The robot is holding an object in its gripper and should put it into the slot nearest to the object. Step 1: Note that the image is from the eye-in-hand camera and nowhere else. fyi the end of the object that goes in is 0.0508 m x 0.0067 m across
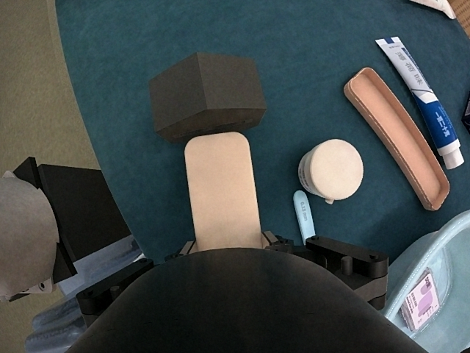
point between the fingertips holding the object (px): (230, 250)
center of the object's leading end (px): (214, 134)
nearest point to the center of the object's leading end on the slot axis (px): (214, 135)

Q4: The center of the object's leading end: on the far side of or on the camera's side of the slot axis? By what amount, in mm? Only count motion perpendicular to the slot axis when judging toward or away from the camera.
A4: Unclear from this view: somewhere between 12.0 mm to the camera's side and 2.0 mm to the far side. A closer look or another angle would help.
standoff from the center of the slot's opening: 5.9 mm
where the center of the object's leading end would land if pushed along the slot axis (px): (213, 127)
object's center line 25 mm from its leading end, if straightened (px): (221, 165)

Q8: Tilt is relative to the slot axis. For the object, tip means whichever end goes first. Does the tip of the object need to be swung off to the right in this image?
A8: No.

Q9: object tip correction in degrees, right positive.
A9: -4
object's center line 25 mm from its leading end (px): (218, 165)
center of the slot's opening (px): (212, 128)
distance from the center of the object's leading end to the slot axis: 2.4 mm
